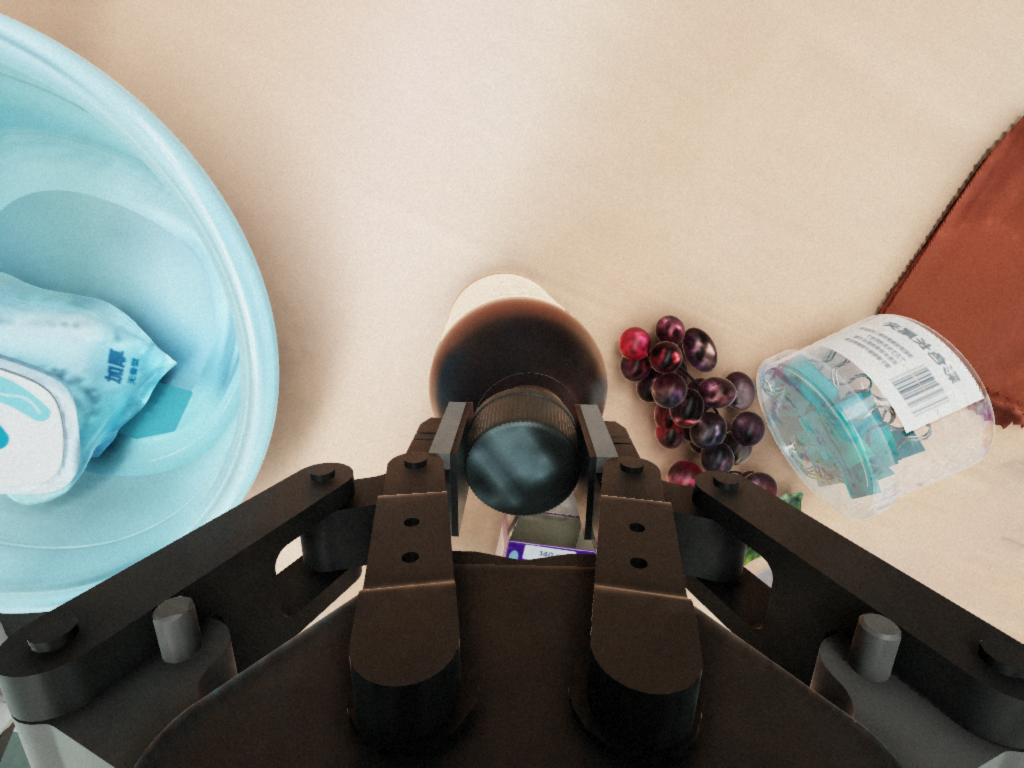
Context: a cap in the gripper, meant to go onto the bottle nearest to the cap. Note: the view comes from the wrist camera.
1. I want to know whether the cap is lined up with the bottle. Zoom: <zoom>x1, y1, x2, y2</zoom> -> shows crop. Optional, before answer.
<zoom>360, 320, 600, 560</zoom>
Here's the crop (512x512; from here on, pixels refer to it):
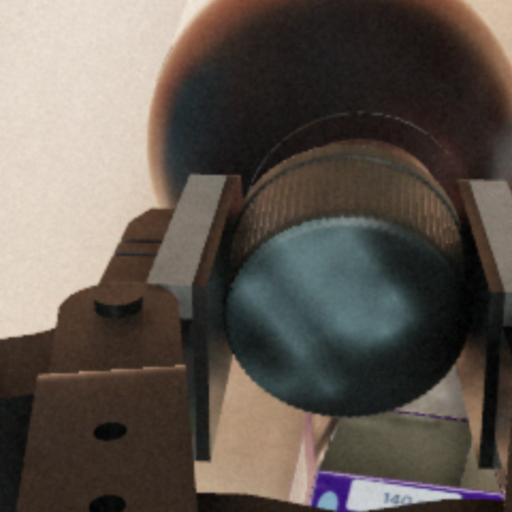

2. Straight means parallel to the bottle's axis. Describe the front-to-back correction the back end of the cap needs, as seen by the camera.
Leaning toward the camera

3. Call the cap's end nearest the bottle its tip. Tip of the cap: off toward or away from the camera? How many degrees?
Toward, 8°

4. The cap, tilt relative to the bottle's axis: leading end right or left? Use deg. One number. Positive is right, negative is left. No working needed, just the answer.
+7

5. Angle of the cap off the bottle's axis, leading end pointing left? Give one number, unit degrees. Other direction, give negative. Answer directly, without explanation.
-7
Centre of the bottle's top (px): (357, 223)
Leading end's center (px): (347, 247)
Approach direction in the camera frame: [-0.06, -0.29, 0.96]
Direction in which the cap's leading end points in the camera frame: [0.02, -0.43, 0.90]
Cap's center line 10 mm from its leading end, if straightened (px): (353, 278)
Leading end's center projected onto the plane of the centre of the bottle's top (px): (341, 223)
